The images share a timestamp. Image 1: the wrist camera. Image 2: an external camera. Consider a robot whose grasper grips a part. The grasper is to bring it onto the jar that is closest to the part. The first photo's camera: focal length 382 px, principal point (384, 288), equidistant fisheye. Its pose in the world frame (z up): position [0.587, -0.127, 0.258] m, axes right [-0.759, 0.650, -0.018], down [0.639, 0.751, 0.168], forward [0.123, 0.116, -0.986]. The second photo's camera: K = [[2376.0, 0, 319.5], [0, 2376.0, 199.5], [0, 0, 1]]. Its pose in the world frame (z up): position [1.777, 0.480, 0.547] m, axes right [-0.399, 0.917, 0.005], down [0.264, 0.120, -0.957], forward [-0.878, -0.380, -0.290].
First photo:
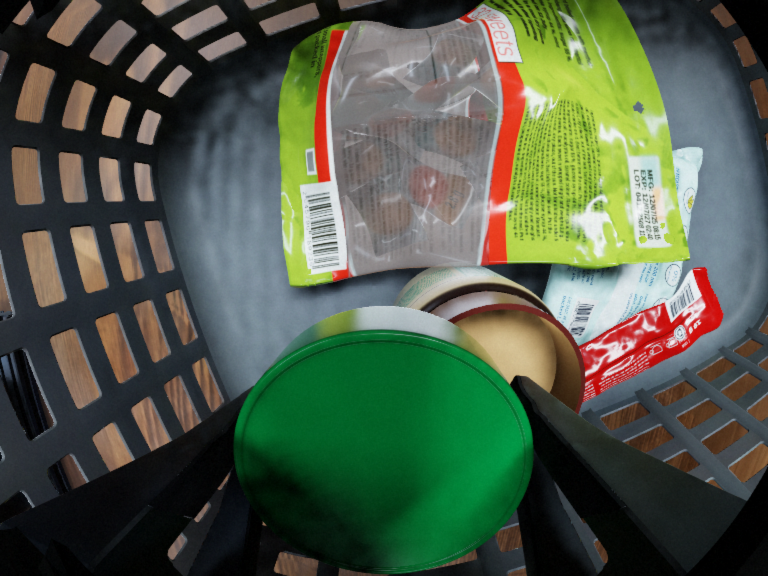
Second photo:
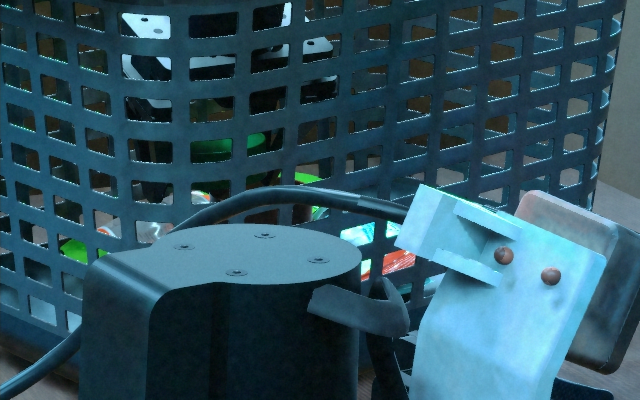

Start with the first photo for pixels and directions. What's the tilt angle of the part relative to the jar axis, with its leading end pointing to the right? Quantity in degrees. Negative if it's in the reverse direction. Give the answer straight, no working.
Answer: 0
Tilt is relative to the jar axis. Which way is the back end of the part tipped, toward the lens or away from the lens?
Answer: Toward the lens
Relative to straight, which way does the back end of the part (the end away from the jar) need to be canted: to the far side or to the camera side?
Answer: Far side
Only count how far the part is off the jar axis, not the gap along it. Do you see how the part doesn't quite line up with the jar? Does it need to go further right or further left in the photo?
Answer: It needs to go further right.
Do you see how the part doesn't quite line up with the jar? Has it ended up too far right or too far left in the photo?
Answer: It's ended up too far left.
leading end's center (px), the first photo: (384, 431)
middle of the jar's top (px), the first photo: (496, 401)
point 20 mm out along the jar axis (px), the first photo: (516, 435)
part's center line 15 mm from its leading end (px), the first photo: (382, 464)
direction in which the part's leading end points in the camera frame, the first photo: [0.03, -0.14, 0.99]
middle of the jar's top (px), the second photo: (260, 190)
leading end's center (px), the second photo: (208, 174)
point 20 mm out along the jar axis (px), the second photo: (260, 156)
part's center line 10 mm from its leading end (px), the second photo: (208, 157)
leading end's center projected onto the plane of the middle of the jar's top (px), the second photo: (209, 197)
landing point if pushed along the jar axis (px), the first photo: (385, 407)
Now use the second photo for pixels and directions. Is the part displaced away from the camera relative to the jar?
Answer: No
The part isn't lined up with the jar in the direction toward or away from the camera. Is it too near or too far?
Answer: Too near
